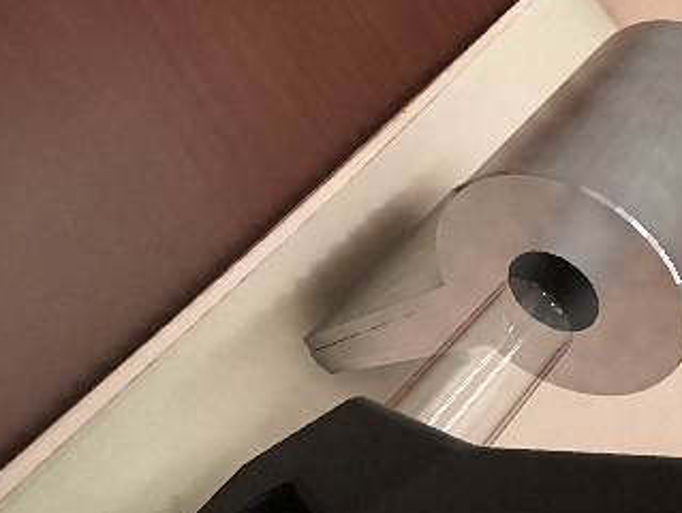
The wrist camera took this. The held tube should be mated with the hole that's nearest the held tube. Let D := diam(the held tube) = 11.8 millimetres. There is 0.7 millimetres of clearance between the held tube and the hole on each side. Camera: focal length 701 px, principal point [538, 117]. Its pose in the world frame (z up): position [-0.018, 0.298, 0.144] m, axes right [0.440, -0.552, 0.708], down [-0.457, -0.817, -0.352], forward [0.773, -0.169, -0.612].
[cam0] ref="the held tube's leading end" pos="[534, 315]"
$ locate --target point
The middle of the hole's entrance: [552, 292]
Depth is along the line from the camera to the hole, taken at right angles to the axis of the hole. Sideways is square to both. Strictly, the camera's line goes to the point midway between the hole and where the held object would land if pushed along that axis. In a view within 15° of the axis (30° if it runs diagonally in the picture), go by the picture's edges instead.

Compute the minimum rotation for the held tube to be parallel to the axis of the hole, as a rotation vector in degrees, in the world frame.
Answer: [0, 7, 4]
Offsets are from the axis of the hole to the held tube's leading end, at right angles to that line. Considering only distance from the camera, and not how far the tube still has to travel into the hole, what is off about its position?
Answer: It is too far from the camera
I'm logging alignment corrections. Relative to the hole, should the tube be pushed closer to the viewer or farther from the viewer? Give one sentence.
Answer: It should be pushed closer to the viewer.
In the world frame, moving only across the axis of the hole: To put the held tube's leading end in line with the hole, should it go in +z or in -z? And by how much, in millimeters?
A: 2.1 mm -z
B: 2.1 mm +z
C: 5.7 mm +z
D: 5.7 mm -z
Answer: B
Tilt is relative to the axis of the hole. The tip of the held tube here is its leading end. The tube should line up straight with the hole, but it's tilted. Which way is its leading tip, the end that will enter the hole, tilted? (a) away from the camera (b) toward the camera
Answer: b
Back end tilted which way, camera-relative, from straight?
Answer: Away from the camera.
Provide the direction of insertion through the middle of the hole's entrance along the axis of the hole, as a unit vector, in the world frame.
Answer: [1.00, 0.00, 0.00]
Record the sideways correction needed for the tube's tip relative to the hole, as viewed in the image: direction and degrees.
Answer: Left, 7°
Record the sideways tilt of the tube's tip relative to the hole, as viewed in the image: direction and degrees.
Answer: Right, 7°
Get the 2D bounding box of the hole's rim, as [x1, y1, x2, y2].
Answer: [508, 251, 599, 331]
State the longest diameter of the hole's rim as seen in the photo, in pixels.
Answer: 102
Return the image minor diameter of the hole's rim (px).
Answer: 66
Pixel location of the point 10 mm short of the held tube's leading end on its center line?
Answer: [487, 369]
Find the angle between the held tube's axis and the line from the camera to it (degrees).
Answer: 57
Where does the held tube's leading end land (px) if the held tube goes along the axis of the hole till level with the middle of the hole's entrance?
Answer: [544, 300]
